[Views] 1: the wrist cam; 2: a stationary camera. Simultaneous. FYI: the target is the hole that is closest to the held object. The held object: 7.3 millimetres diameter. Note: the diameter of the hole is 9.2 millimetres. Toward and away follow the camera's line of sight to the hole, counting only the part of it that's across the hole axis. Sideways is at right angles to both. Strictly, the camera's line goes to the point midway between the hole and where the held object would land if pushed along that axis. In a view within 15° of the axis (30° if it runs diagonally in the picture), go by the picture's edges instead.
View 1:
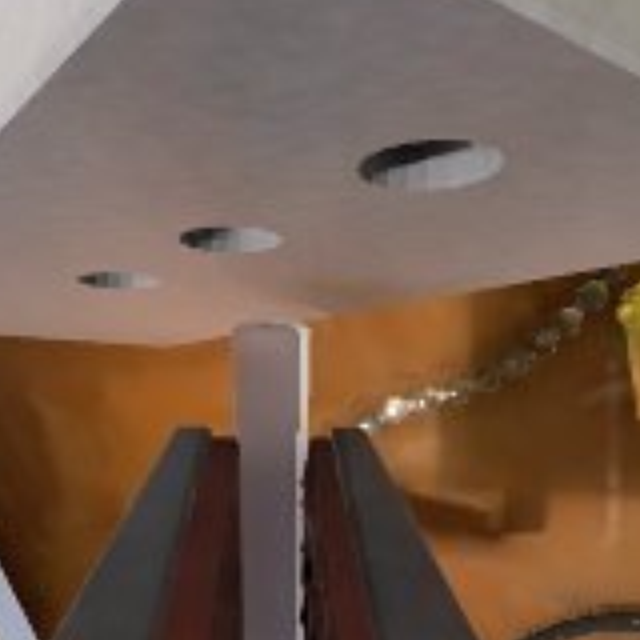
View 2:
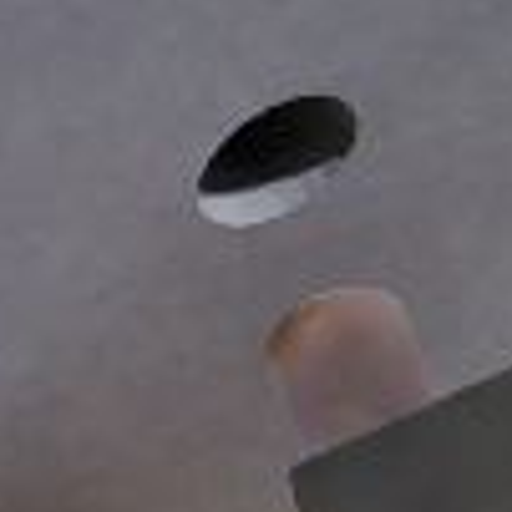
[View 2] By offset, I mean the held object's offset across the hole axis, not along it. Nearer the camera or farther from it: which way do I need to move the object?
Nearer the camera.

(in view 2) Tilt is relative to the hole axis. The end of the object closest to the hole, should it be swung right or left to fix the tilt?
It should be swung left.

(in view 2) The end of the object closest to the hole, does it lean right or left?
It leans right.

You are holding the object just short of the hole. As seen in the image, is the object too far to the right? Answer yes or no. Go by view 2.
No

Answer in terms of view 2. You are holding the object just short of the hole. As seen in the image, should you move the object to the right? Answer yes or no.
Yes
